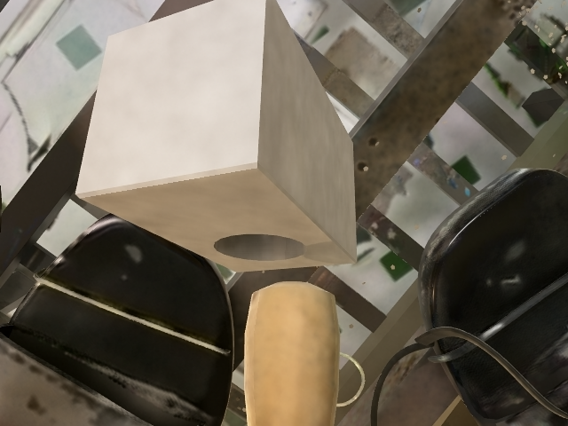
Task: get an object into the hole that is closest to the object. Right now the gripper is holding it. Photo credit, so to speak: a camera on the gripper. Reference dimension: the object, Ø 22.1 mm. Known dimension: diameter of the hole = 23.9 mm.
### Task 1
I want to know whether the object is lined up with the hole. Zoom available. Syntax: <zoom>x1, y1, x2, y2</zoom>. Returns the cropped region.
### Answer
<zoom>160, 116, 470, 426</zoom>
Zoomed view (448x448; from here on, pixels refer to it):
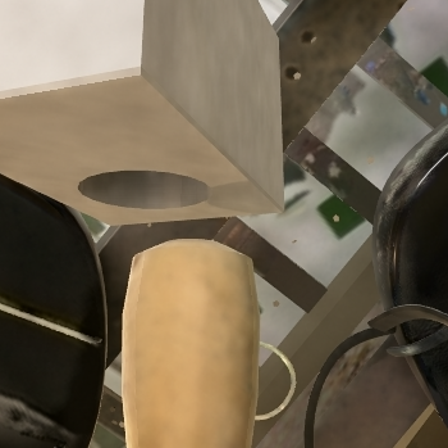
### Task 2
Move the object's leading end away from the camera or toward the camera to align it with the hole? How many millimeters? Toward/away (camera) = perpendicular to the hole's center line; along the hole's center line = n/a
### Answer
away, 3 mm
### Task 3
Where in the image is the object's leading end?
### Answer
(193, 245)
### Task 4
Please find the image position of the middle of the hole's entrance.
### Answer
(145, 191)
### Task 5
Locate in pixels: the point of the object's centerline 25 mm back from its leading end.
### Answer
(189, 405)
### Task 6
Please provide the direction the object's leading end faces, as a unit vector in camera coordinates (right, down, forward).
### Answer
[0.03, -0.93, 0.36]
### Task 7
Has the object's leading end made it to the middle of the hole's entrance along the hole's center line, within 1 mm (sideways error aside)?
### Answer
no
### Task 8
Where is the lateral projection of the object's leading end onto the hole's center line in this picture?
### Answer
(142, 247)
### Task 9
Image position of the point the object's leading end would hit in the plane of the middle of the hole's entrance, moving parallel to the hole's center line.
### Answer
(194, 188)
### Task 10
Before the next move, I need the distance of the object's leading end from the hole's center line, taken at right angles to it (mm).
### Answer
9 mm
